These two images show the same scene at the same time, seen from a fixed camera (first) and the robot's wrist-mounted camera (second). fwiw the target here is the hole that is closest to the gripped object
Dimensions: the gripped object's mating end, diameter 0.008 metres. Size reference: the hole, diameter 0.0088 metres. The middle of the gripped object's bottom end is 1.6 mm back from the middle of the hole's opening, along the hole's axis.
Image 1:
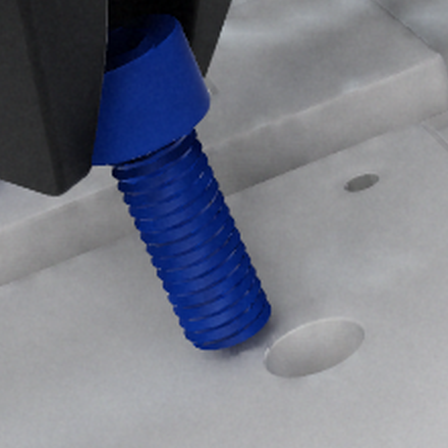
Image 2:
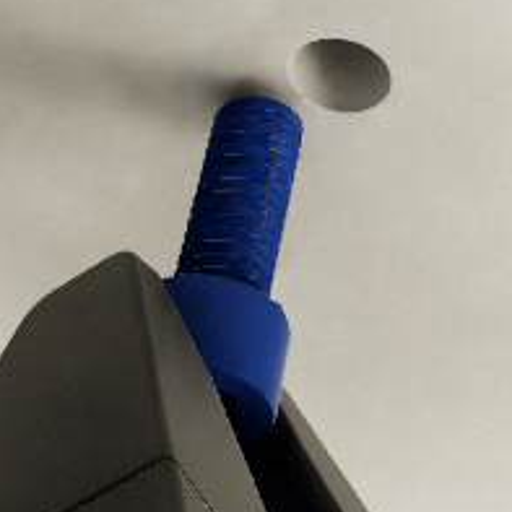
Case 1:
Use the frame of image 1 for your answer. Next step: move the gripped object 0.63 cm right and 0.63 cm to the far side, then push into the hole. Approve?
Not yet. That move goes the wrong way. Swing the gripped object's tail end 3° right, pivoting on its leading end. Move the gripped object 0.63 cm right and 0.63 cm to the near side. Then push it straight in.
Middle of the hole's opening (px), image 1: [313, 345]
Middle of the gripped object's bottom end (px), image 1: [229, 324]
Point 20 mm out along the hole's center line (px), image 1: [241, 142]
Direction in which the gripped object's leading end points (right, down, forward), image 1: [0.33, 0.87, 0.38]
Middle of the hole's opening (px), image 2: [339, 76]
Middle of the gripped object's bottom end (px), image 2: [259, 125]
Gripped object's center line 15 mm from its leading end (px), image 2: [227, 264]
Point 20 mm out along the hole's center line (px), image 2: [301, 258]
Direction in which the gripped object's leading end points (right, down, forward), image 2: [0.16, -0.67, 0.73]
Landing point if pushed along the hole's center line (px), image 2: [262, 111]
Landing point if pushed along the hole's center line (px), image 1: [235, 340]
